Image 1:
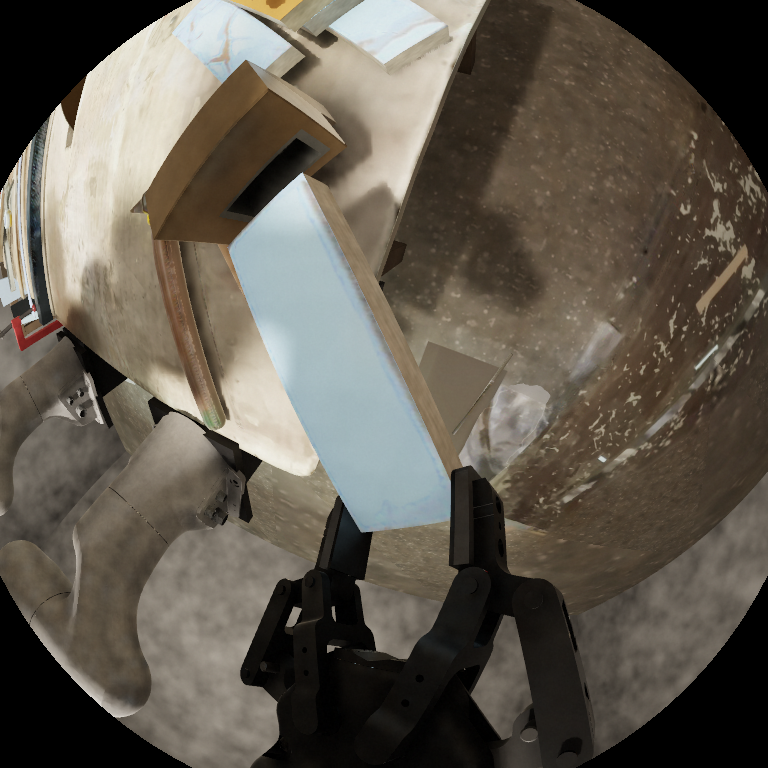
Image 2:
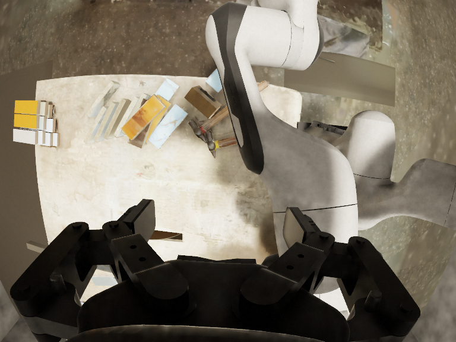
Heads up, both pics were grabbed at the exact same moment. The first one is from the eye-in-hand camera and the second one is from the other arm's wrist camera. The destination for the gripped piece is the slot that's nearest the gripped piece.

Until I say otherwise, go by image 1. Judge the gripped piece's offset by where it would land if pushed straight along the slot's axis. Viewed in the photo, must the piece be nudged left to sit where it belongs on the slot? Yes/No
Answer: No
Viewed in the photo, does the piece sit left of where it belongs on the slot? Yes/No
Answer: Yes
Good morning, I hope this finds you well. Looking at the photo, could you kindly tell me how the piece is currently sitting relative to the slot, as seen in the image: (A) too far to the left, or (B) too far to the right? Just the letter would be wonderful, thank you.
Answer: A
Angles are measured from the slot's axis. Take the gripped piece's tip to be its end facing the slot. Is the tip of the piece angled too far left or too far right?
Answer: Too far right
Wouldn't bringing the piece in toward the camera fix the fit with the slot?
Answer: No
